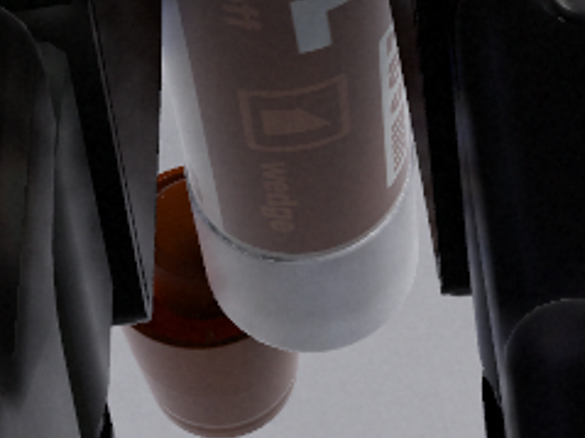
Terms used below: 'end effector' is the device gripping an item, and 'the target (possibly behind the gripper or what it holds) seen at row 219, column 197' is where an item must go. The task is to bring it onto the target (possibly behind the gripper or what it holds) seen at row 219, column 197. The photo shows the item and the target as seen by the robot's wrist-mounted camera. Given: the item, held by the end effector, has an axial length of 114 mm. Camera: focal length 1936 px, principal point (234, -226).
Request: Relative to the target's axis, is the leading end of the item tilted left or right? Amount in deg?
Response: 1° right

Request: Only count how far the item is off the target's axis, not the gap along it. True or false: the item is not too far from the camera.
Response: True

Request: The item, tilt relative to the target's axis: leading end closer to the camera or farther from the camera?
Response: Farther

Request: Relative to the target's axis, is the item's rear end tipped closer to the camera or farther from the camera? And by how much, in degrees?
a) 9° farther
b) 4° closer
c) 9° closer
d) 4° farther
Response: b
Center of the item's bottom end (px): (311, 253)
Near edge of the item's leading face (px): (327, 353)
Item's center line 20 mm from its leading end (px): (295, 134)
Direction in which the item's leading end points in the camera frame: [0.09, 0.64, 0.76]
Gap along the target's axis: 3.8 mm
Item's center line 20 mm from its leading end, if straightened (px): (298, 119)
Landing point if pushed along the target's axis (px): (313, 276)
